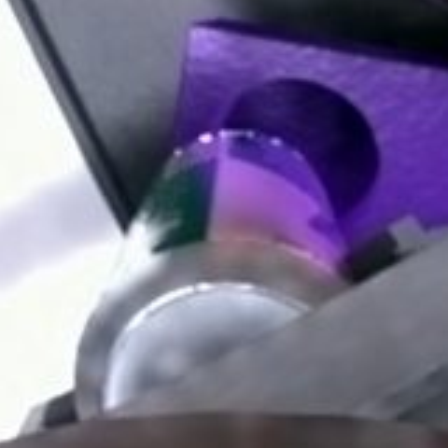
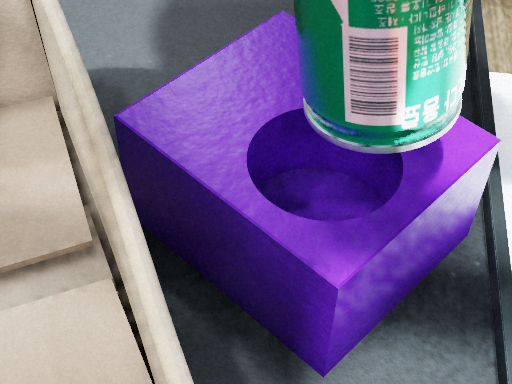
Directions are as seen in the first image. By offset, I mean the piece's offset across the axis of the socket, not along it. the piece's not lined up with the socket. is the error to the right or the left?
to the left
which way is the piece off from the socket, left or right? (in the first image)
left
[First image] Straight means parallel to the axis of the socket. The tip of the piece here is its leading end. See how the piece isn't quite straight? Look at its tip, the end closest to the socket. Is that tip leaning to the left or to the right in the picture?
Left
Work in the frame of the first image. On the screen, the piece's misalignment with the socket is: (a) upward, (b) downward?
(b) downward
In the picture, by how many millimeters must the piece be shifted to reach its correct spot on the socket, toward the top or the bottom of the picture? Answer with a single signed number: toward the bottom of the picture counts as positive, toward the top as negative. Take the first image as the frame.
-10.9 mm
